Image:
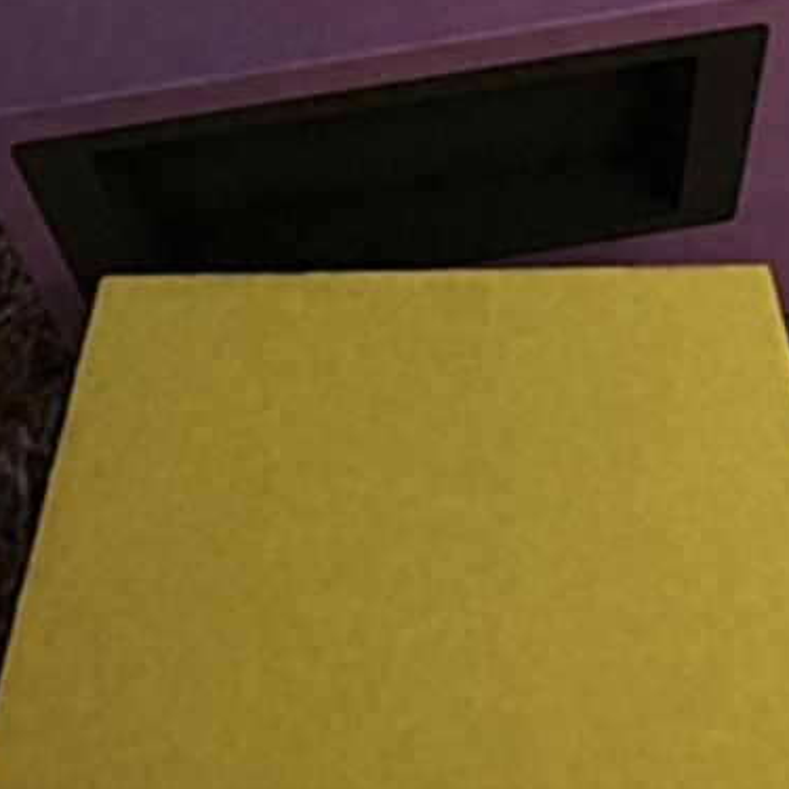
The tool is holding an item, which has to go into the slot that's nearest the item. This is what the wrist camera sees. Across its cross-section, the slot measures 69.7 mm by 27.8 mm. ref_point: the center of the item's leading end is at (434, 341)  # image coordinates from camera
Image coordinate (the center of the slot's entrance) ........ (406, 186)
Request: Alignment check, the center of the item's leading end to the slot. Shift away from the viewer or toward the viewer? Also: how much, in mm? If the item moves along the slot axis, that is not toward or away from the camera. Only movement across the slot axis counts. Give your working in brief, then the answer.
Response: Leading end at (434, 341), slot at (406, 186)
Gap along the axis ≈ 20.9 mm
Pushed straight in, it lands at (409, 203)
Its miss has a component of 17.2 px away from the viewer
Scale that way ≈ 5.52 px/mm
Offset = 17.2 / 5.52 = 3.1 mm
Answer: Toward, 3.1 mm
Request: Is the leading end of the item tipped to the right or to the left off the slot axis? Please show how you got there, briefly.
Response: Leading end at (434, 341)
30 mm back along its center line: (435, 607)
If it were straight, that would be at (482, 604)
The difference has a component of 47.0 px to the left
At about 10.79 px/mm, that's 47.0 / 10.79 = 4.4 mm
Its back end leans asin(4.4 / 30) = 8° that way, so its leading end points to the right
Answer: Right
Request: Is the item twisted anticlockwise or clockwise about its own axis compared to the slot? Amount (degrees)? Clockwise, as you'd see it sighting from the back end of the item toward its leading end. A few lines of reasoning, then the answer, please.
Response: Across its leading end, its midline runs from (126, 345) to (747, 337)
Matched to the slot, that would run from (130, 355) to (750, 326)
So it's rolled about 3° clockwise
Answer: Clockwise, 3 degrees
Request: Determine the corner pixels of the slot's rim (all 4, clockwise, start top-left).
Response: (86, 153), (699, 53), (679, 214), (151, 302)
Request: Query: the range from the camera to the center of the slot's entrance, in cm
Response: 13.7 cm
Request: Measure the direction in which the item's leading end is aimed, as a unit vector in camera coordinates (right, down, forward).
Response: [0.01, -0.73, 0.68]
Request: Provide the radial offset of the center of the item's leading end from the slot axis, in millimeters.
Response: 3.1 mm
